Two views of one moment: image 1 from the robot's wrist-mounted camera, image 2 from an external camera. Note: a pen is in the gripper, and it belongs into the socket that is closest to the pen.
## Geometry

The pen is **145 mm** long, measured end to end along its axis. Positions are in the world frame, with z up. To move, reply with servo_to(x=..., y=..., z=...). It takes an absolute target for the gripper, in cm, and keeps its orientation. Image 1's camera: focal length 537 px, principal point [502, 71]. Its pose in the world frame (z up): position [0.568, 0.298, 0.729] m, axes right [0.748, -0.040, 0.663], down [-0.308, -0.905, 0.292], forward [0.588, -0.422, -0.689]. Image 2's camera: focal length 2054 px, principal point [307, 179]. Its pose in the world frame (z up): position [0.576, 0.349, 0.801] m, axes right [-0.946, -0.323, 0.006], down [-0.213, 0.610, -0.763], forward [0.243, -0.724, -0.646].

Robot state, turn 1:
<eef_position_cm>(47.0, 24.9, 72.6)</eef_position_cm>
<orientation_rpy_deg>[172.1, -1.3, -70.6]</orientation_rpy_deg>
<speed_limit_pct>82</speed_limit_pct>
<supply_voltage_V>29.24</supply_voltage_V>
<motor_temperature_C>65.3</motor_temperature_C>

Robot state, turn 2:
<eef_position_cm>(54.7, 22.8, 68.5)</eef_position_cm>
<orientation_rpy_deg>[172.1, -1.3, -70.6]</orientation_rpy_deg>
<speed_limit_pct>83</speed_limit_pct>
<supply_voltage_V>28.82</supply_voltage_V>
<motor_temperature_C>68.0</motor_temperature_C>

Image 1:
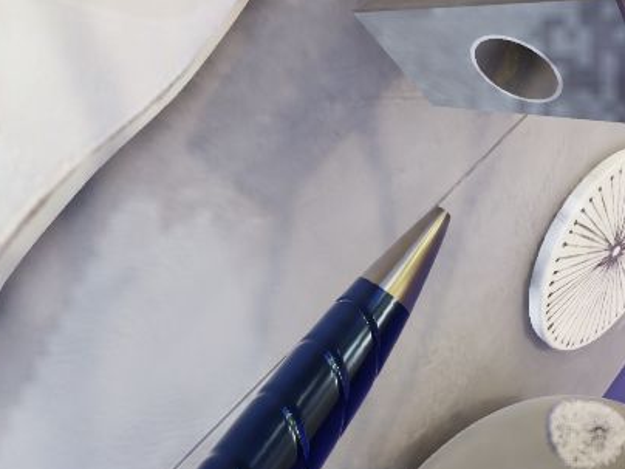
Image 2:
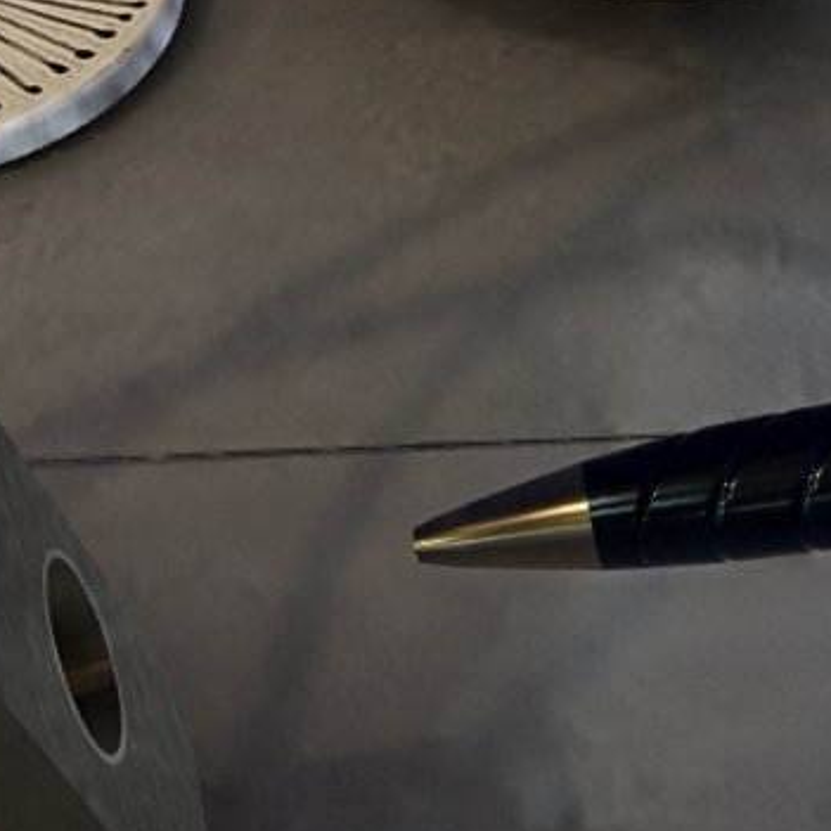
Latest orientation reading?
[172.1, -1.3, -70.6]

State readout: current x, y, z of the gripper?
(54.7, 22.8, 68.5)

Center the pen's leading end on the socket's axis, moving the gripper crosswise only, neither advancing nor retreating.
servo_to(x=54.7, y=22.7, z=68.4)
